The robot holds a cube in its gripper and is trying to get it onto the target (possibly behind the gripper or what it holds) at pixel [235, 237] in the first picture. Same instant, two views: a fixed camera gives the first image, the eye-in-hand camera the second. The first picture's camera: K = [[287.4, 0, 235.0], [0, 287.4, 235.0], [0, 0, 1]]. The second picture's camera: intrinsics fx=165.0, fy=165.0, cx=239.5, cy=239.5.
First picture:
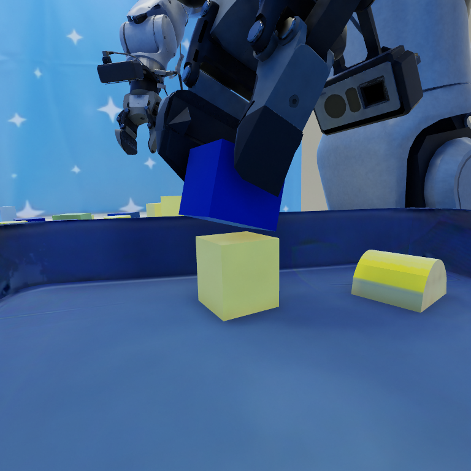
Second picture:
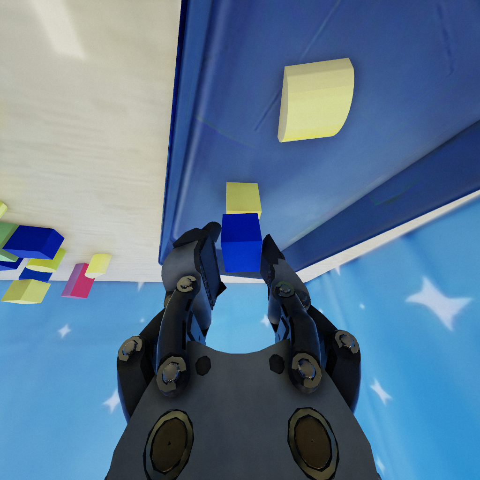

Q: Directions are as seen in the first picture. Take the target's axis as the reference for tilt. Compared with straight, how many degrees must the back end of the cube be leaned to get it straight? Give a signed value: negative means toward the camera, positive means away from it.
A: -8.6°
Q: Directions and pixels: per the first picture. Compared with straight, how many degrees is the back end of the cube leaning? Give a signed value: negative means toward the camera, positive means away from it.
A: +8.6°
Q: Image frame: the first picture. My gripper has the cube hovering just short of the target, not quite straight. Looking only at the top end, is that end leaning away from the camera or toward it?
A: Away from the camera.
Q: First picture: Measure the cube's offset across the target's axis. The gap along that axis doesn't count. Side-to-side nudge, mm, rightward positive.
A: 3.7 mm
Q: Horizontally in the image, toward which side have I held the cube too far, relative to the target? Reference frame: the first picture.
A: The left.
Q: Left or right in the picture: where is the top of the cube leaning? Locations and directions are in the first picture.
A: Right
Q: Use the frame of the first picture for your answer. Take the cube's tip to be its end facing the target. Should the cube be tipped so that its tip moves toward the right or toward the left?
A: Its tip should move toward the right.
